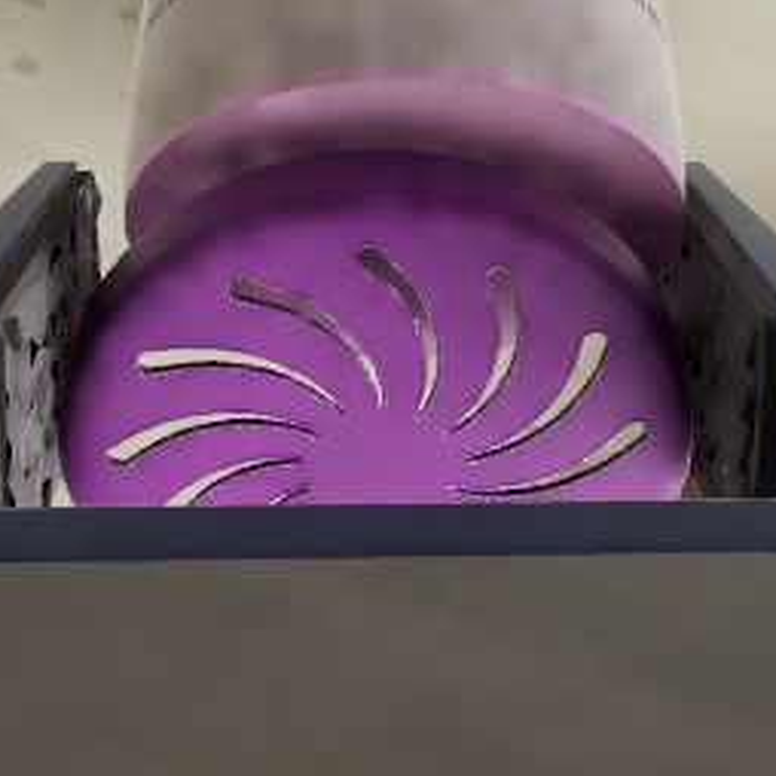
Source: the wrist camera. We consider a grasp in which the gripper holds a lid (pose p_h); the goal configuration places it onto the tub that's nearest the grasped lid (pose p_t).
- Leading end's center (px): (379, 411)
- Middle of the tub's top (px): (406, 239)
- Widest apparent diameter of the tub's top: 562 px
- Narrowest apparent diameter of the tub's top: 279 px
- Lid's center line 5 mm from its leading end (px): (379, 444)
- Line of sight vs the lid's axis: 41°
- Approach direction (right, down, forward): [-0.02, -0.85, 0.52]
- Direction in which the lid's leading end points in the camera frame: [-0.05, -0.54, 0.84]
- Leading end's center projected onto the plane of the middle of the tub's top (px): (379, 280)
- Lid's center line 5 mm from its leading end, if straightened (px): (379, 457)
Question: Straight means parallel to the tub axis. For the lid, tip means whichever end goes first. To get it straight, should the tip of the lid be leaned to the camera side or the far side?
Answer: Lean it 26° to the camera side.
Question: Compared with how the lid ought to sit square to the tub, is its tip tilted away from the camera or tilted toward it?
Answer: Away from the camera
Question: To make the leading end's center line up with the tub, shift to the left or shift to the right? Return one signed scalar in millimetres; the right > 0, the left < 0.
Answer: 2.8
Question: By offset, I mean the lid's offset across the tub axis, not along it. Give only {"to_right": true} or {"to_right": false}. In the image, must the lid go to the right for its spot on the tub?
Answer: {"to_right": true}
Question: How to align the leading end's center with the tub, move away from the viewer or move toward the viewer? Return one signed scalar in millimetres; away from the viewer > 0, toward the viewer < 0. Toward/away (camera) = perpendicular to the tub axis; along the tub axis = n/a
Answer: -8.9
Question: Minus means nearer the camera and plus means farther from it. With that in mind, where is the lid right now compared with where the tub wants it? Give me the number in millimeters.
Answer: +8.9 mm
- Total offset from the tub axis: 9.3 mm
